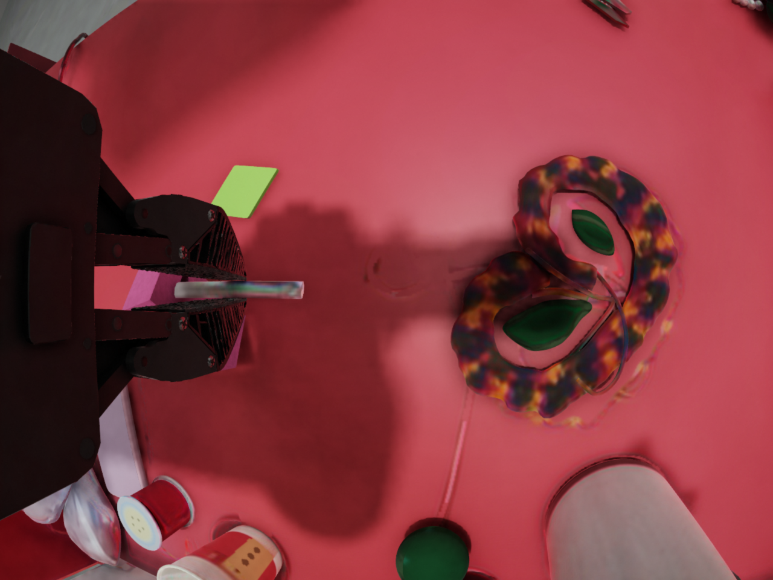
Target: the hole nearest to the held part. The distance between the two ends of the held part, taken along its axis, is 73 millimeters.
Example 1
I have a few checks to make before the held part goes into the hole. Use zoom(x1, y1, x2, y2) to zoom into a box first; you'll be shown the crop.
zoom(150, 230, 260, 340)
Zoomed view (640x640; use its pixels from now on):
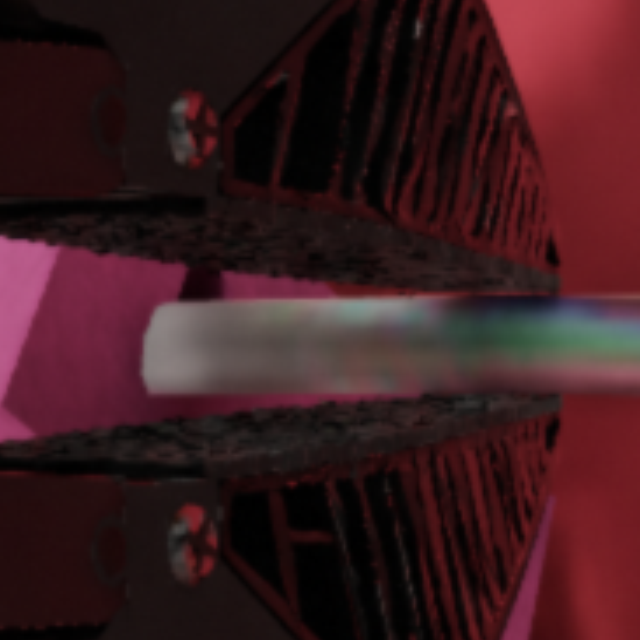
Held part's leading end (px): (158, 347)
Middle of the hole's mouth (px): (207, 319)
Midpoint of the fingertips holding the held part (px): (515, 344)
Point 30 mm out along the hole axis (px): (432, 232)
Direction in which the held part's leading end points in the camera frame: [-1.00, 0.00, 0.08]
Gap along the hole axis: 1.5 mm
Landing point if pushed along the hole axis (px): (148, 352)
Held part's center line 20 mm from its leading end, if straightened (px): (306, 290)
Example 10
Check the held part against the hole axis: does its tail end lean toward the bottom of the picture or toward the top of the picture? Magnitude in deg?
Down, 16.9 degrees
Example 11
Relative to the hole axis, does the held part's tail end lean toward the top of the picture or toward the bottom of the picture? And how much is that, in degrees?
Down, 16.9 degrees
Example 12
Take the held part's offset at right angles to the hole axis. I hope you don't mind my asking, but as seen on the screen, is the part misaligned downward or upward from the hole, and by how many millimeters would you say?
Downward, 0.8 mm
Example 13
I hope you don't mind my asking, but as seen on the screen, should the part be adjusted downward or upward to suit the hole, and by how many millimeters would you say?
Upward, 0.8 mm
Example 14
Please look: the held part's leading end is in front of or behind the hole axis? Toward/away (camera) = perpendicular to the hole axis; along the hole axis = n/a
In front
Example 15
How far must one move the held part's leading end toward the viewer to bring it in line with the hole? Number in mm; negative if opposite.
-9.7
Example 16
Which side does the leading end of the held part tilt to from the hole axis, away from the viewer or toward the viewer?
Toward
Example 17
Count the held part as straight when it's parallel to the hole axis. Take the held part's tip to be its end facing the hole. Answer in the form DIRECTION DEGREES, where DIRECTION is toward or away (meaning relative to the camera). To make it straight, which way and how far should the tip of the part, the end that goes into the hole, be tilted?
away 7.4
